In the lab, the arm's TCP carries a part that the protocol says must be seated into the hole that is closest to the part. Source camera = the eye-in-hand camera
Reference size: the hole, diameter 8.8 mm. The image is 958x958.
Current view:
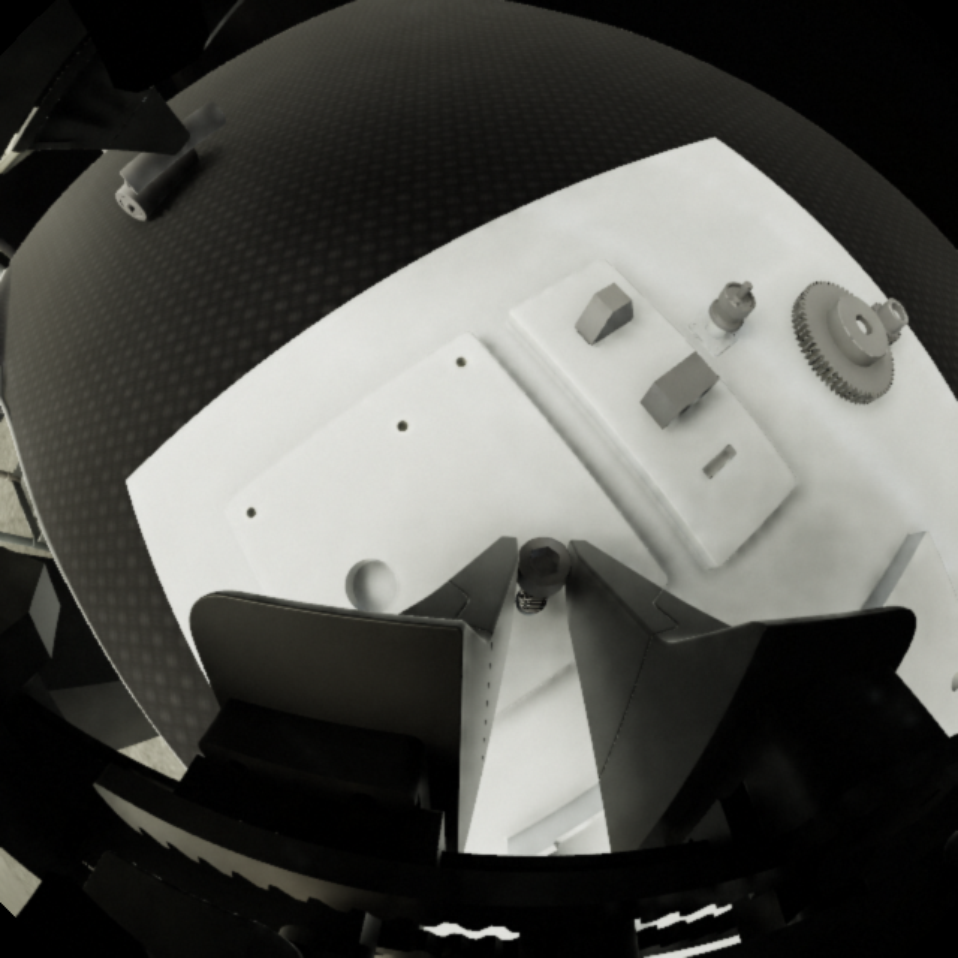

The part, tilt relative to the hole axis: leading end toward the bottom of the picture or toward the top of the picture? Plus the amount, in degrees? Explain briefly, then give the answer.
Leading end at [532, 599]
20 mm back along its center line: [540, 573]
If it were straight, that would be at [538, 602]
The difference has a component of 28.6 px toward the top of the picture
At about 4.04 px/mm, that's 28.6 / 4.04 = 7.1 mm
Its tail end leans asin(7.1 / 20) = 21° that way, so its leading end points toward the bottom of the picture
Answer: Down, 21°
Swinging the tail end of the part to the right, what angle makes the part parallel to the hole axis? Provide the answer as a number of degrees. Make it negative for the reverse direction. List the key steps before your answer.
Leading end at [532, 599]
20 mm back along its center line: [540, 573]
If it were straight, that would be at [538, 602]
The difference has a component of 2.8 px to the right
At about 4.05 px/mm, that's 2.8 / 4.05 = 0.7 mm
Its tail end leans asin(0.7 / 20) = 2° that way, so its leading end points to the left
Answer: -2
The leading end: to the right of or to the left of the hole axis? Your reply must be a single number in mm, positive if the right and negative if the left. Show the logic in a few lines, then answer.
Leading end at [532, 599], hole at [530, 600]
Gap along the axis ≈ 5.7 mm
Pushed straight in, it lands at [531, 599]
Its miss has a component of 0.7 px to the right
Scale that way ≈ 3.31 px/mm
Offset = 0.7 / 3.31 = 0.2 mm
Answer: 0.2
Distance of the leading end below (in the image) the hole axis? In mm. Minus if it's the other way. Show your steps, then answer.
Leading end at [532, 599], hole at [530, 600]
Gap along the axis ≈ 5.7 mm
Pushed straight in, it lands at [531, 599]
Its miss has a component of 1.6 px toward the top of the picture
Scale that way ≈ 3.28 px/mm
Offset = 1.6 / 3.28 = 0.5 mm
Answer: -0.5
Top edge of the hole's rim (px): [530, 586]
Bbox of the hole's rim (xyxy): [515, 586, 544, 615]
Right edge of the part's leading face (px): [546, 599]
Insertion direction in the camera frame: [0.04, 0.24, 0.97]
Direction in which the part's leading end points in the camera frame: [0.01, 0.57, 0.82]
